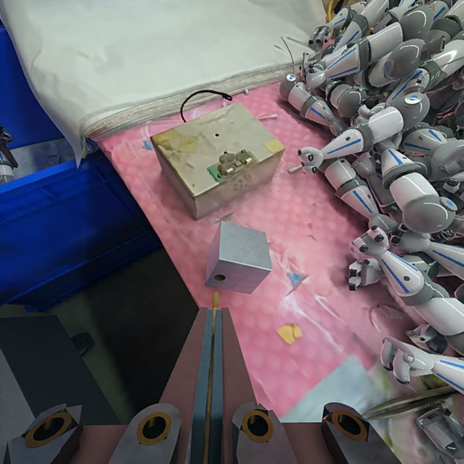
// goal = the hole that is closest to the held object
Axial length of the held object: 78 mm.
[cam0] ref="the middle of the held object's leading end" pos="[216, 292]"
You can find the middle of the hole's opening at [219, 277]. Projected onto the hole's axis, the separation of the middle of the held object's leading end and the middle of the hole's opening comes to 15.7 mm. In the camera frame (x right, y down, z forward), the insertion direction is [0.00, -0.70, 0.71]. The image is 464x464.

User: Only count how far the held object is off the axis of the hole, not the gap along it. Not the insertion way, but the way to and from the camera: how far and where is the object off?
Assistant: 5.7 mm too close to the camera
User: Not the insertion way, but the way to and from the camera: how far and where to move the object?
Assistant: 5.7 mm farther from the camera
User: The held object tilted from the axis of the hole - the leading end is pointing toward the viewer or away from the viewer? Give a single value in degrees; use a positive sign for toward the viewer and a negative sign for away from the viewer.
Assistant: -15.5
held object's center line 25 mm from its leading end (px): [213, 324]
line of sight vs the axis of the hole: 58.1°
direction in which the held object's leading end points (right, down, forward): [-0.02, -0.48, 0.88]
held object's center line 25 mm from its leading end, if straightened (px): [213, 330]
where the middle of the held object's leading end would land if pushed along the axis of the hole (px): [217, 273]
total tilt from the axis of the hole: 15.5°
